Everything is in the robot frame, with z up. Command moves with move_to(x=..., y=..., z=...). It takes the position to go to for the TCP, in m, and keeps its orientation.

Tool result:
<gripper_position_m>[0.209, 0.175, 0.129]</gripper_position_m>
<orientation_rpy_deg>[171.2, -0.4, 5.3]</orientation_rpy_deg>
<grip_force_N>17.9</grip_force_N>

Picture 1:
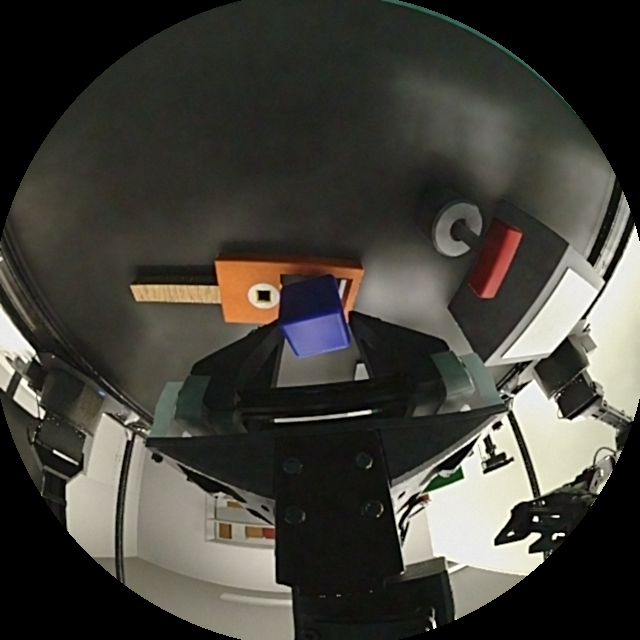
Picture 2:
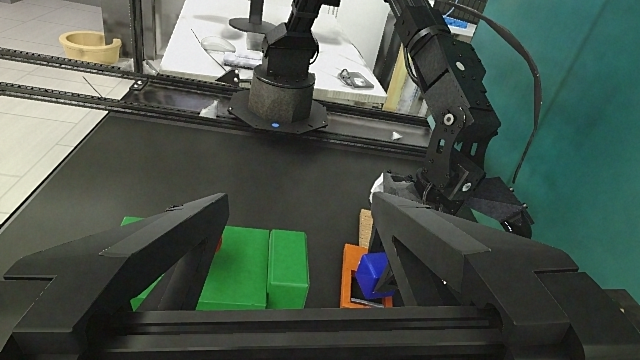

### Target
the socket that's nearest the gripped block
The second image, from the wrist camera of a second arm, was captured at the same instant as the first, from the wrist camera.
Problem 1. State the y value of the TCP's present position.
0.175

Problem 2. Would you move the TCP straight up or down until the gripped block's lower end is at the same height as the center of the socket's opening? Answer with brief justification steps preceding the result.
Now at [0.209, 0.175, 0.129]
Move by [0.000, 0.000, -0.005]
x: 0.209 + 0.000 = 0.209
y: 0.175 + 0.000 = 0.175
z: 0.129 - 0.005 = 0.124
Answer: move_to(x=0.209, y=0.175, z=0.124)

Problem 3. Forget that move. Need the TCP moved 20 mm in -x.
move_to(x=0.189, y=0.175, z=0.129)
